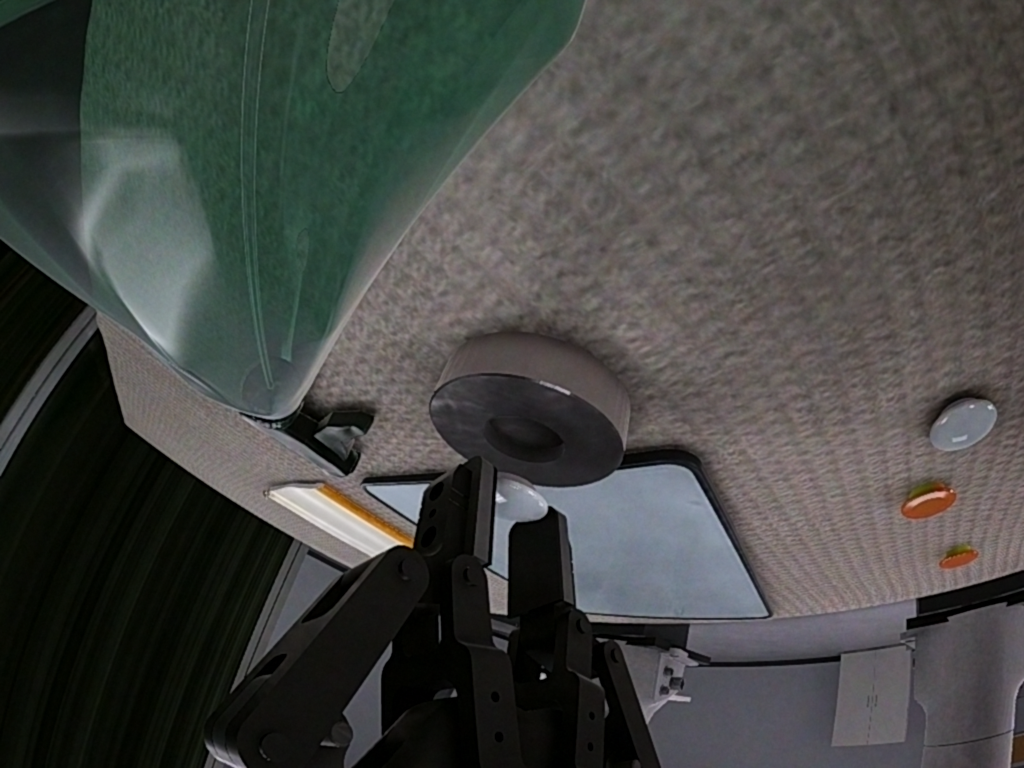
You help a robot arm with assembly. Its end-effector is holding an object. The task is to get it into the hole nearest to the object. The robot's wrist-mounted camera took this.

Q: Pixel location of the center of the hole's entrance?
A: (523, 440)
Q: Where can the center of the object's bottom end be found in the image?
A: (509, 486)
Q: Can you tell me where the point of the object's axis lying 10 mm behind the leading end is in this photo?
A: (501, 511)
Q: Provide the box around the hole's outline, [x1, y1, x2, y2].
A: [482, 415, 564, 462]
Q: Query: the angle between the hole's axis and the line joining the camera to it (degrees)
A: 60°
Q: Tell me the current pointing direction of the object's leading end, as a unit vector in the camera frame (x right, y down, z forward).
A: [0.25, -0.75, 0.61]
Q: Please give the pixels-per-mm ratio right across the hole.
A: 2.8
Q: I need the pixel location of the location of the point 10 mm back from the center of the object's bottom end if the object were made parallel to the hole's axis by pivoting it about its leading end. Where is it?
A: (500, 512)
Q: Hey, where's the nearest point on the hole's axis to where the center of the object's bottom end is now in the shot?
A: (510, 482)
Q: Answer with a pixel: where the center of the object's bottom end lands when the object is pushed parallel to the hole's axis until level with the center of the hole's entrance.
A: (521, 444)
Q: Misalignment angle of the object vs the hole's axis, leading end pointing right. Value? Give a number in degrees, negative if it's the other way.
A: -1
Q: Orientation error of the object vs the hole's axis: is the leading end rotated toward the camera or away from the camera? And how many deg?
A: Away, 2°
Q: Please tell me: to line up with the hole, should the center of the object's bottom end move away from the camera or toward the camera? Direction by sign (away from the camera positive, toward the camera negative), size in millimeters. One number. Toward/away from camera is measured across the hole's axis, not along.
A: -3.2
